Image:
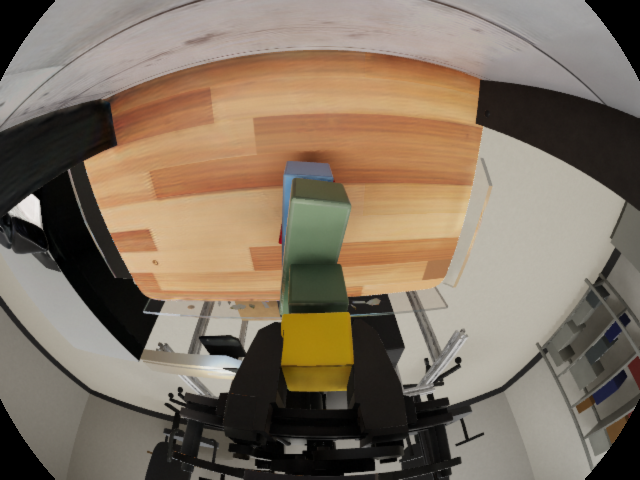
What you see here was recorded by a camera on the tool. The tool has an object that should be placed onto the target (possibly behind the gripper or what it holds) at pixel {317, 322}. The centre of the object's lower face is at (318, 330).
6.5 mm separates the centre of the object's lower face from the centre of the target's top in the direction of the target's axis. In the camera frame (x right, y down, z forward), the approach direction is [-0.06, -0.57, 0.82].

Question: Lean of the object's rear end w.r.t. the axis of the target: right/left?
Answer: Left

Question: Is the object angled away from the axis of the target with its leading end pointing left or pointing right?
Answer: Right

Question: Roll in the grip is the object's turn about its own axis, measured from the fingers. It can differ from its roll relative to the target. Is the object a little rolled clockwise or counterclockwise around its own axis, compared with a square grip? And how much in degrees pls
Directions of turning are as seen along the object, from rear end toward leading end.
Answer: Counterclockwise, 4°

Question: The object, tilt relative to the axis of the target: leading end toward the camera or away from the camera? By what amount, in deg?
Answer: 0°

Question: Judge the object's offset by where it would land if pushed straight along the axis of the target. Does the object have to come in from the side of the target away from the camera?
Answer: No

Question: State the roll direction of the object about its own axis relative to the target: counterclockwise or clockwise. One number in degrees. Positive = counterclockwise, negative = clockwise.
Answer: 6

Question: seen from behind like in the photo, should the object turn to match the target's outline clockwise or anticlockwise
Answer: clockwise

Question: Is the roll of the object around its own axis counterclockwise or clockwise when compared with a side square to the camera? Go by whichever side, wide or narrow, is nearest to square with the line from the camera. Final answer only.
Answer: Counterclockwise

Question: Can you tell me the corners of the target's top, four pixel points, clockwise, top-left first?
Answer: (287, 303), (349, 302), (342, 337), (290, 338)

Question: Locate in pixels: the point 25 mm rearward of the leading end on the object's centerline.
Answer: (317, 378)

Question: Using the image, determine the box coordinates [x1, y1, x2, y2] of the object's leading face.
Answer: [281, 310, 350, 346]

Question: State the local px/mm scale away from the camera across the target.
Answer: 1.2

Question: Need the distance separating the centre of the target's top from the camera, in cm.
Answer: 12.5 cm

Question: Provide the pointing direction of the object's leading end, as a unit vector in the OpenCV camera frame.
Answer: [0.01, -0.57, 0.82]

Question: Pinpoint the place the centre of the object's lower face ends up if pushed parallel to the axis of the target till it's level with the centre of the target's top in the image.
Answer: (317, 320)

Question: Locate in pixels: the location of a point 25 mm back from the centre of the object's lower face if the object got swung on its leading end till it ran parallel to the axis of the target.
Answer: (321, 378)
